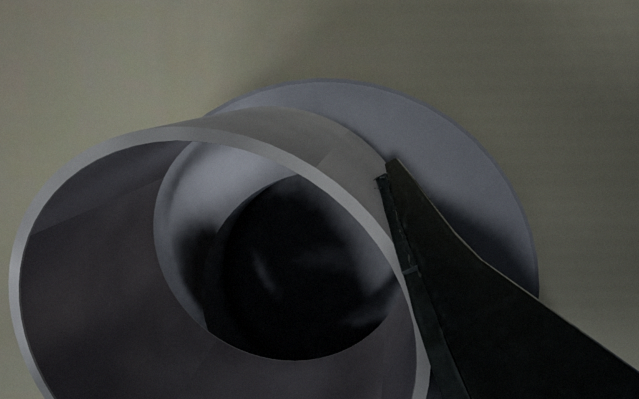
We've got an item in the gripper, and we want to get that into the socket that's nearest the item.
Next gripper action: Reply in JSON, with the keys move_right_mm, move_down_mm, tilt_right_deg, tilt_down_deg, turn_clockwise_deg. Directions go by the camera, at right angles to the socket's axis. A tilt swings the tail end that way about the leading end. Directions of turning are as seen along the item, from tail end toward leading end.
{"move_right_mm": 14.1, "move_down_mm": 18.7, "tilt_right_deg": 9, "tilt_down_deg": -11, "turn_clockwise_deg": 0}
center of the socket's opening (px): (324, 295)
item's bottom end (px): (275, 247)
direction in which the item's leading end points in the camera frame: [0.17, -0.28, 0.95]
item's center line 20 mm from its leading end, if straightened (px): (264, 264)
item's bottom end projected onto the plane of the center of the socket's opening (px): (281, 238)
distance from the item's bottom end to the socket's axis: 23.4 mm
